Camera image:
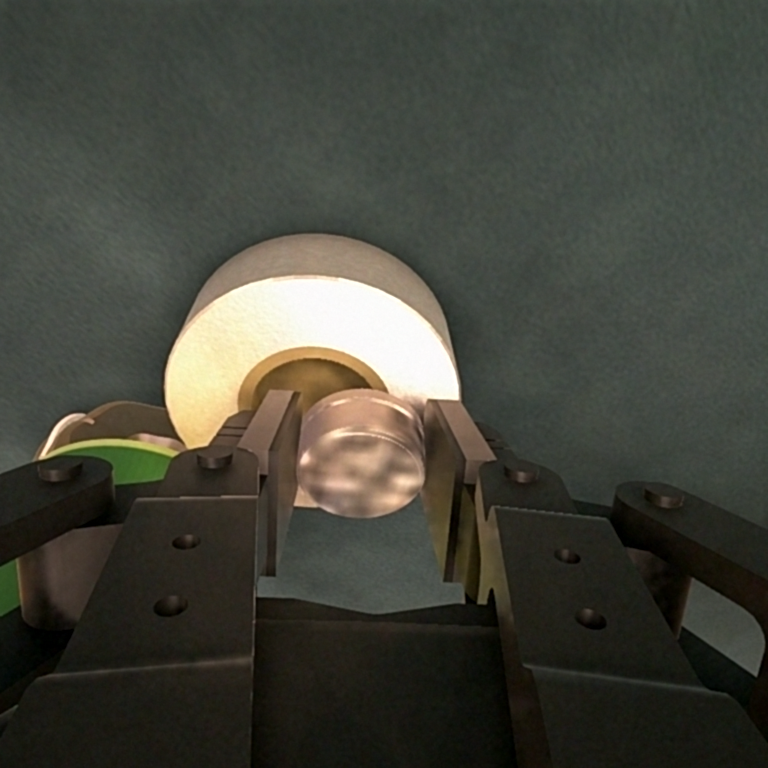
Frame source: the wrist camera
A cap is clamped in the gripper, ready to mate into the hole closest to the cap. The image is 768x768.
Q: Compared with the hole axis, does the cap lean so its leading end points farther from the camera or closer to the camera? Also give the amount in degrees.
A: 0°
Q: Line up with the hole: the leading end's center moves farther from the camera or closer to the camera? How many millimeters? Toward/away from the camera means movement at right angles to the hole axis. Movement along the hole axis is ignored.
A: 3.0 mm closer
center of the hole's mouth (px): (315, 410)
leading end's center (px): (361, 437)
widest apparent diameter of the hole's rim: 127 px
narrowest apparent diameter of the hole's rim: 97 px
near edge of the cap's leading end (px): (365, 388)
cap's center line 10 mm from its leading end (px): (361, 469)
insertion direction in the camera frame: [-0.03, -0.60, 0.80]
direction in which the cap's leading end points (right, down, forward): [-0.02, -0.60, 0.80]
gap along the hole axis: 5.2 mm
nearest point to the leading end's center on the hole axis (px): (313, 425)
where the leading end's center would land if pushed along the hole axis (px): (361, 422)
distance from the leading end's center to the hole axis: 11.2 mm
